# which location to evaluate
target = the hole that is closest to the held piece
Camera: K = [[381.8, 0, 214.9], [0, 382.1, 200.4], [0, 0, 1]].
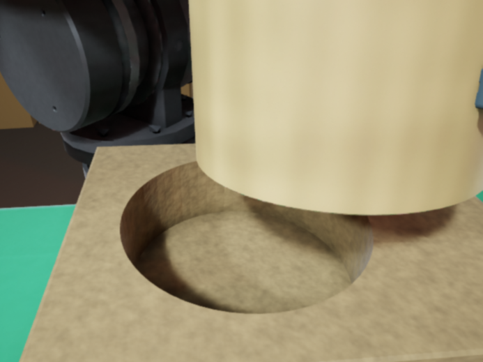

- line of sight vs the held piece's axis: 72°
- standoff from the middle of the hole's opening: 24 mm
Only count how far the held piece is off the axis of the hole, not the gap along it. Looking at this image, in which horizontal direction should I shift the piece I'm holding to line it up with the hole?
To the left.
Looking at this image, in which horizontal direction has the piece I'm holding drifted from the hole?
To the right.
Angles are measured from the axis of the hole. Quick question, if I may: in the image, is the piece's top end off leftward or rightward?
It is off 4° leftward.
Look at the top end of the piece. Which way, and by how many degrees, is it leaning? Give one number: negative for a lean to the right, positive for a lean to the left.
+4°
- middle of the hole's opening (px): (244,214)
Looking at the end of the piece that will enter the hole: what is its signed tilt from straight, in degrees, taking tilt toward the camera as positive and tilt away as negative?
8°
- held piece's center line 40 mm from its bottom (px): (346,5)
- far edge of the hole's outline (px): (259,157)
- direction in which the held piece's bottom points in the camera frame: [0.02, 0.90, 0.44]
